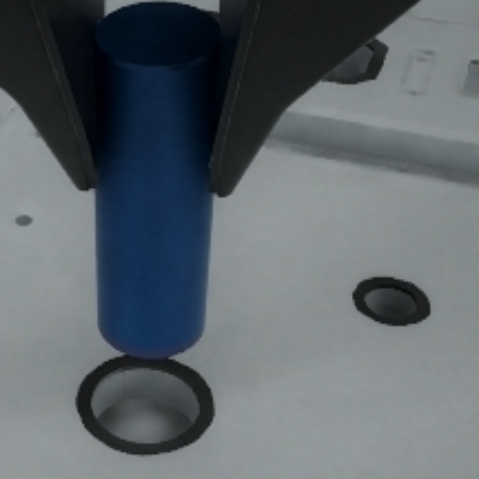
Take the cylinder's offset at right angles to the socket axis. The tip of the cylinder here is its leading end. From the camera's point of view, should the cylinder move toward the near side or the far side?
Toward the near side.
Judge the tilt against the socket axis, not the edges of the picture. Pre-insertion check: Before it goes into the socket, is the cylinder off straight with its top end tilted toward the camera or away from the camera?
Its top end is tilted 3° toward the camera.
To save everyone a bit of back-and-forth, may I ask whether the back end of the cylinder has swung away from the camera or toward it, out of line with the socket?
Toward
